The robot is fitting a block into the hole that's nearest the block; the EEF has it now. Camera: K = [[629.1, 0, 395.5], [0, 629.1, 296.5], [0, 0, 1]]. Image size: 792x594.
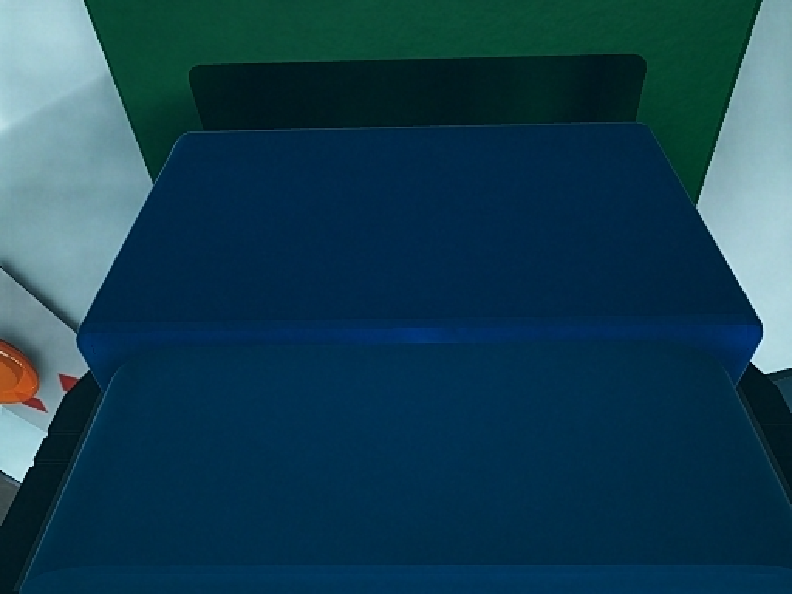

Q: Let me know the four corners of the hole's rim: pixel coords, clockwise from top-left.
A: (184, 65), (650, 53), (581, 369), (271, 361)
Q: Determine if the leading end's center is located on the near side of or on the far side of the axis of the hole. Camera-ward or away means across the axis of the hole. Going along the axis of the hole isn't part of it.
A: far side
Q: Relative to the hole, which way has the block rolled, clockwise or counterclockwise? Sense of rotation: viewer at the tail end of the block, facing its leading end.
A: clockwise
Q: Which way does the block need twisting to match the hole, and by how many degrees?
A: Counterclockwise, 1.7°
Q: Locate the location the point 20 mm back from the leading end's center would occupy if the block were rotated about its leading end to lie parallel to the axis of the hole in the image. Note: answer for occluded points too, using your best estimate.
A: (405, 389)
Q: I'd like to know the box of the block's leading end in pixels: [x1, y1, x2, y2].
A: [177, 116, 650, 409]
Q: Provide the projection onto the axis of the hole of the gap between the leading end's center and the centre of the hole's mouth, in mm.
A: 12 mm
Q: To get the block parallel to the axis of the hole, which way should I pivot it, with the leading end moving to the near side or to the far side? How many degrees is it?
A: 0.0°
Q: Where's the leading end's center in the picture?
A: (413, 294)
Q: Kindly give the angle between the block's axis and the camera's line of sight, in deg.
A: 43.2°
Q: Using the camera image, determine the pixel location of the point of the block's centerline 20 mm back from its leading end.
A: (415, 389)
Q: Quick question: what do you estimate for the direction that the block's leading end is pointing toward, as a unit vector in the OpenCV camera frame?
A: [0.01, -0.69, 0.73]
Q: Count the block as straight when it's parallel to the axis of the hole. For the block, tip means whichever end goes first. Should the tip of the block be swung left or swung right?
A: It should be swung right.
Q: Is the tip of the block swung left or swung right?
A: It's swung left.
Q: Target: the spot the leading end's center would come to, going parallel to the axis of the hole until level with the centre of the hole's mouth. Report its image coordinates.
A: (418, 249)
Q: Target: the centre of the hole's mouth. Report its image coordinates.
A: (417, 243)
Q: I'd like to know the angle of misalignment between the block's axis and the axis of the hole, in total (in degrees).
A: 4.1°
